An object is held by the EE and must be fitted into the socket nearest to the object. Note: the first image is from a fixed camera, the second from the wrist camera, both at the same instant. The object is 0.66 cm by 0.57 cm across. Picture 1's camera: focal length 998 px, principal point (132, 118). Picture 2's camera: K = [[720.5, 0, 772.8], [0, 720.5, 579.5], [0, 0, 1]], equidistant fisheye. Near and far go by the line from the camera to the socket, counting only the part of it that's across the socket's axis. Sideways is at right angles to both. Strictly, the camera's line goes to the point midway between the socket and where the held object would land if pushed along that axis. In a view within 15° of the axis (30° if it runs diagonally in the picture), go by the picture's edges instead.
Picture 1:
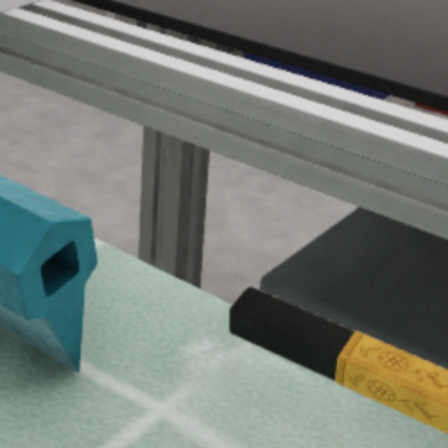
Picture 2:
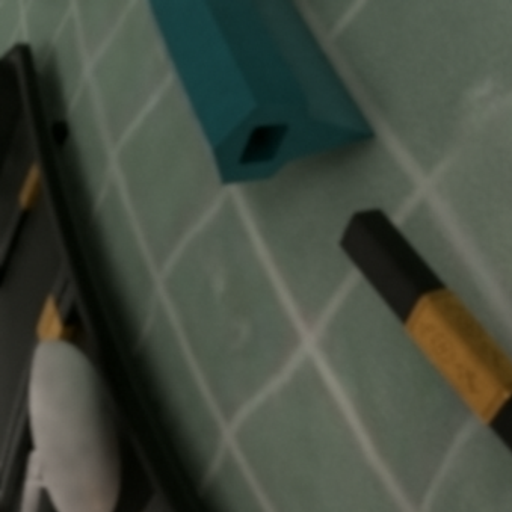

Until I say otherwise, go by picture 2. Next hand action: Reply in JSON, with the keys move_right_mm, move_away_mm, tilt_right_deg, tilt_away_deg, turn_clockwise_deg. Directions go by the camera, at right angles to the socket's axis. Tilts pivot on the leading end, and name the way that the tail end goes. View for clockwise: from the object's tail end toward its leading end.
{"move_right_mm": -6.2, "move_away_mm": 6.6, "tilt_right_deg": -6, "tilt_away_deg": 2, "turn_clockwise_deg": -1}
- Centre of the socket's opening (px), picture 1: (60, 268)
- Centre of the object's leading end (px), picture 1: (237, 308)
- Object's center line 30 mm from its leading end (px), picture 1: (426, 392)
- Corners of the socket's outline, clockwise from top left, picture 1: (39, 265), (74, 238), (80, 271), (46, 299)
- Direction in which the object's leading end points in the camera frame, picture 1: [-0.82, -0.29, 0.50]
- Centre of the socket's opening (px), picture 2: (263, 144)
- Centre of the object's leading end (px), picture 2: (357, 224)
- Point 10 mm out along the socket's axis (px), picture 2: (284, 183)
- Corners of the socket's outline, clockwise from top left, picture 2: (253, 126), (291, 123), (273, 161), (236, 165)
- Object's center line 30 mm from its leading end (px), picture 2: (480, 371)
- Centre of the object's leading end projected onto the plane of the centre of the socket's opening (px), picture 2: (285, 100)
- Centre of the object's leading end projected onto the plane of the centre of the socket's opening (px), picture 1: (97, 240)
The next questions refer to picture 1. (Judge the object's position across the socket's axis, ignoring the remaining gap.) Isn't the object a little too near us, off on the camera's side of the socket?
No
